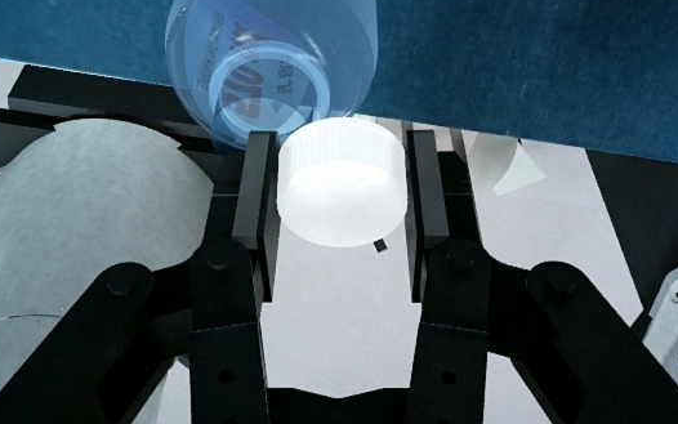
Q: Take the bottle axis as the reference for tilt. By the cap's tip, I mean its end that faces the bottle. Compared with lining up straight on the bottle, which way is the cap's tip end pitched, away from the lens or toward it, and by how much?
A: Toward the lens, 5°
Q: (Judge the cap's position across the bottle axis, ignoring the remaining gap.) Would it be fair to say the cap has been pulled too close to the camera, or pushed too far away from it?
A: pushed
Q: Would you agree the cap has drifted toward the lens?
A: No
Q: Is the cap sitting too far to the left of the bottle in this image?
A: No
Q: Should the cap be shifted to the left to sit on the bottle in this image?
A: Yes
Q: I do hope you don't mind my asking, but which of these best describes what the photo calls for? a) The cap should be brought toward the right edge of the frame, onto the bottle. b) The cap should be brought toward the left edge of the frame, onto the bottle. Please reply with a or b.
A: b
